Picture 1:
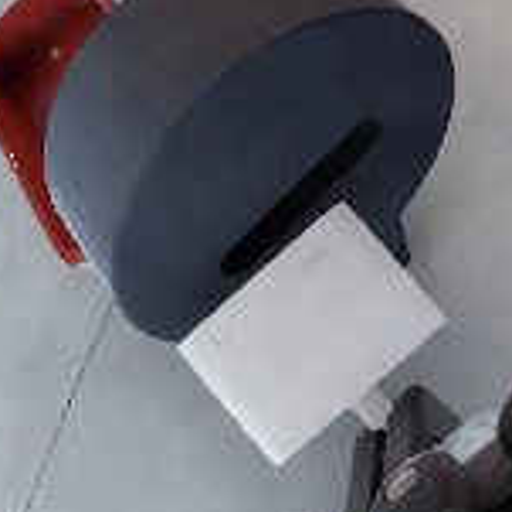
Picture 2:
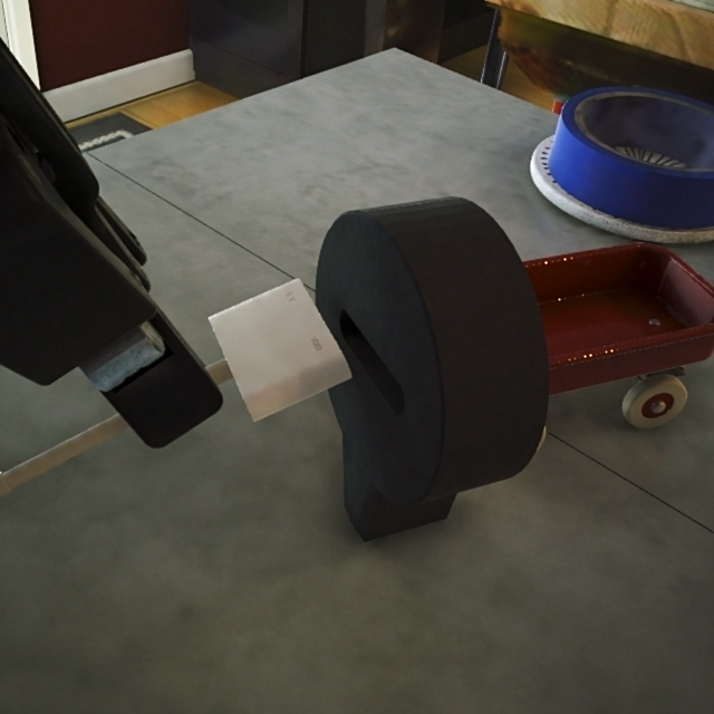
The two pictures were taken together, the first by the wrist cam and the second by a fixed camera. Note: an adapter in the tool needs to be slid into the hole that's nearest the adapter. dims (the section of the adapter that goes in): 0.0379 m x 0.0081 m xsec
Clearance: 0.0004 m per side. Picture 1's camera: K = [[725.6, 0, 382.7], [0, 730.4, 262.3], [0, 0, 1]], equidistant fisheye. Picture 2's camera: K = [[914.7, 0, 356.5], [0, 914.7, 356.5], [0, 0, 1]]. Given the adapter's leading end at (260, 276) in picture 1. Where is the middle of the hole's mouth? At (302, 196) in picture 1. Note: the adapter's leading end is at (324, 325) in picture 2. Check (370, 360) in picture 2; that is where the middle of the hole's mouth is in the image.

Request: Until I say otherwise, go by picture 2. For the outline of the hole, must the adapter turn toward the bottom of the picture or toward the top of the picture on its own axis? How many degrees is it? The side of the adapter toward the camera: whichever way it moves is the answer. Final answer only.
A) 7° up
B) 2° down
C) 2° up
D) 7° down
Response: C
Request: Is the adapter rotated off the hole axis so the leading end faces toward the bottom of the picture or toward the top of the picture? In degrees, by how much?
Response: Up, 13°
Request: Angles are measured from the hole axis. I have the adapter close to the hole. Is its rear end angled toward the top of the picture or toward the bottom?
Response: Bottom
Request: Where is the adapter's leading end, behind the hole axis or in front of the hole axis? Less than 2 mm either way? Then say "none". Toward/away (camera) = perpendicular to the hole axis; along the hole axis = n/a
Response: Behind
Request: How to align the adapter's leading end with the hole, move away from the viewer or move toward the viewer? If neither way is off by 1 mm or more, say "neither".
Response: Toward
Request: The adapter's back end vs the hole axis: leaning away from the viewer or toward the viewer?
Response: Away
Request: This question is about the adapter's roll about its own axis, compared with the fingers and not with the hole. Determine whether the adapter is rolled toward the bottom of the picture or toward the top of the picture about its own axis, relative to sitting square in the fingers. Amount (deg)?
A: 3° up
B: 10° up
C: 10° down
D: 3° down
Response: C
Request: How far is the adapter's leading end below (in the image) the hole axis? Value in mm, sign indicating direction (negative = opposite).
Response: -11
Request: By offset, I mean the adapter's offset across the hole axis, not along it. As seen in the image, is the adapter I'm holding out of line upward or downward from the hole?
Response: upward
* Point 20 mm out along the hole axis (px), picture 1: (375, 274)
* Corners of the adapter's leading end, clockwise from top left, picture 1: (173, 349), (341, 199), (345, 206), (187, 346)
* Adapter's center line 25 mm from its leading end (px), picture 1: (357, 390)
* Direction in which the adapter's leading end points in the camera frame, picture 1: [-0.66, -0.75, 0.07]
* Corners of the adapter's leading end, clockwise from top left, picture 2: (296, 273), (347, 360), (354, 383), (304, 294)
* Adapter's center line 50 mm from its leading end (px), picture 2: (140, 407)
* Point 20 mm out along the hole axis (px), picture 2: (294, 376)
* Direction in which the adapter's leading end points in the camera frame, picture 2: [0.91, -0.41, 0.11]
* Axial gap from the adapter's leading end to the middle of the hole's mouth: 6 mm
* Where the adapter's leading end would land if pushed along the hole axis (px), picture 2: (347, 321)
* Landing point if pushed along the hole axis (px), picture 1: (239, 251)
